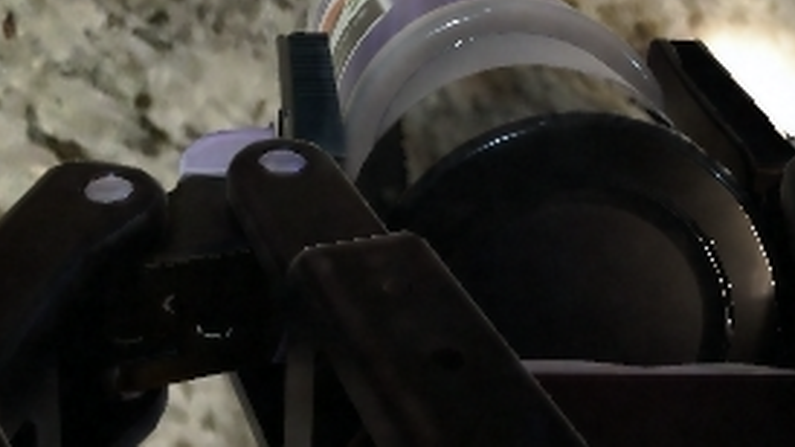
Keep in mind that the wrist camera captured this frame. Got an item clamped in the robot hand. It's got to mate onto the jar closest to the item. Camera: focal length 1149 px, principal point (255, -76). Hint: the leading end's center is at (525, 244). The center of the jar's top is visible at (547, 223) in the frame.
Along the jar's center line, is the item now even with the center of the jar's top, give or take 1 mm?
Yes

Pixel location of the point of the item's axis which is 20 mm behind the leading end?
(571, 318)

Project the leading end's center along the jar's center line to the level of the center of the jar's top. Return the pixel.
(524, 243)

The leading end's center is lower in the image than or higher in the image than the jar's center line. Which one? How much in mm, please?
Lower, 2.5 mm

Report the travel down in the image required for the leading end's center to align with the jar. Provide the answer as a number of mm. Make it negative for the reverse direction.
-2.5

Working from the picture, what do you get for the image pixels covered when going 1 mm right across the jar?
8.2

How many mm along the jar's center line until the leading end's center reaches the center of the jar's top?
0.4 mm

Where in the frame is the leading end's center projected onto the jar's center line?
(548, 224)

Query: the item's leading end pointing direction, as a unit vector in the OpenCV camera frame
[-0.01, -0.11, 0.99]
